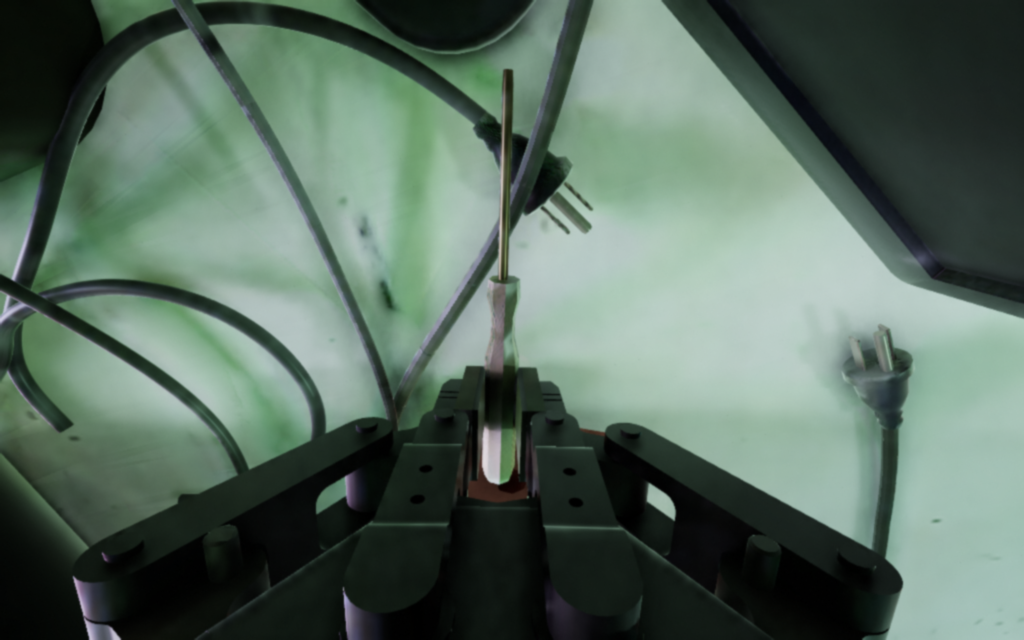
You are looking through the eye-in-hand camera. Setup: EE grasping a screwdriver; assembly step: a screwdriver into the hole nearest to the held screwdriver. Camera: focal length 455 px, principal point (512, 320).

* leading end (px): (498, 474)
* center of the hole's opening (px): (510, 480)
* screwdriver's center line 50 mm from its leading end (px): (500, 353)
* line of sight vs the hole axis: 47°
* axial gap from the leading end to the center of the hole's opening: 11.1 mm
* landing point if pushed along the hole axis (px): (498, 497)
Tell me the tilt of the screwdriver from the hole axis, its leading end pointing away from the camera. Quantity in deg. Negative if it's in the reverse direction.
-2
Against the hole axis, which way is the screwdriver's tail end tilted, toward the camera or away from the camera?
away
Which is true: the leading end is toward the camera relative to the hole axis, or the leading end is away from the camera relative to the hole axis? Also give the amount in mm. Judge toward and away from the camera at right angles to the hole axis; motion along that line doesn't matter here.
toward, 8.7 mm
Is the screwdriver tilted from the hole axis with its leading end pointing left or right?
left
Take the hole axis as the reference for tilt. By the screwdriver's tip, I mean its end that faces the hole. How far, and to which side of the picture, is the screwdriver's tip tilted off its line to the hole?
2° to the left
